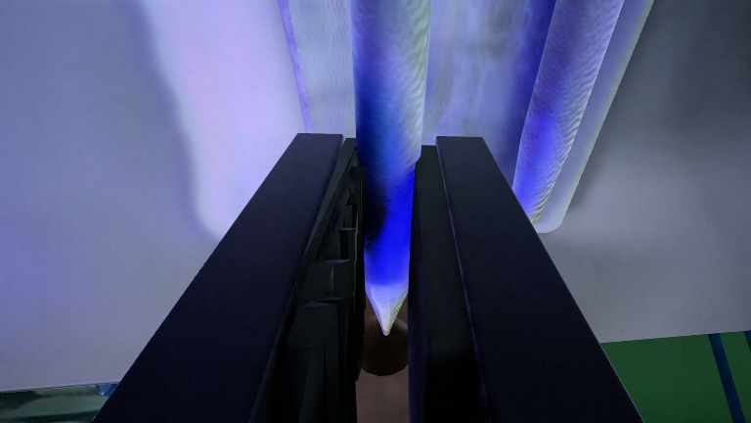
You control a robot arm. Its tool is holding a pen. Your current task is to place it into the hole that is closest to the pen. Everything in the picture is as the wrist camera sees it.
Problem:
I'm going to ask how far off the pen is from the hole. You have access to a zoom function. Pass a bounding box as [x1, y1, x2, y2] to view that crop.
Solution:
[320, 230, 500, 410]
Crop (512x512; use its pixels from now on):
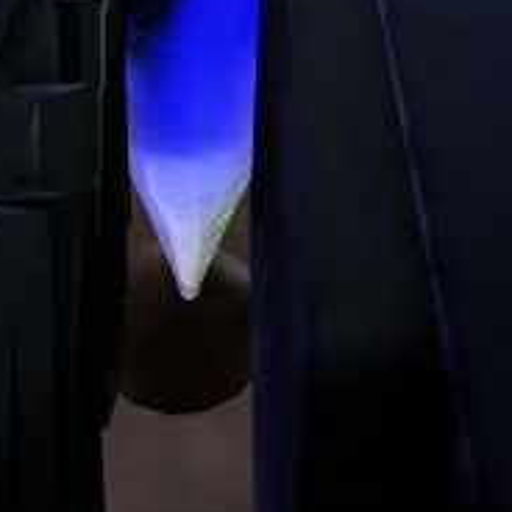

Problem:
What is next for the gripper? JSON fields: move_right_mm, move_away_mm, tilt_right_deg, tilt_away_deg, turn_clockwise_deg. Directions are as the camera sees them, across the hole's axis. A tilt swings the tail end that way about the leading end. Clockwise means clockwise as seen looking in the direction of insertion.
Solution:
{"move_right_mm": -0.8, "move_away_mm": -1.7, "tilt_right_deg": -1, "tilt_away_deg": 0, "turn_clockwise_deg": 0}
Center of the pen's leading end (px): (189, 291)
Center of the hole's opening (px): (178, 324)
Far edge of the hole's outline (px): (176, 239)
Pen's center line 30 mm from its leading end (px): (192, 58)
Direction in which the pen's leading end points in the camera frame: [0.01, 0.60, 0.80]
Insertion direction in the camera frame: [0.03, 0.61, 0.79]
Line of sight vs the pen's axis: 25 degrees
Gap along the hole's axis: 2 mm
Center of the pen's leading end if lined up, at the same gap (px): (178, 314)
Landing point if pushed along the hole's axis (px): (189, 302)
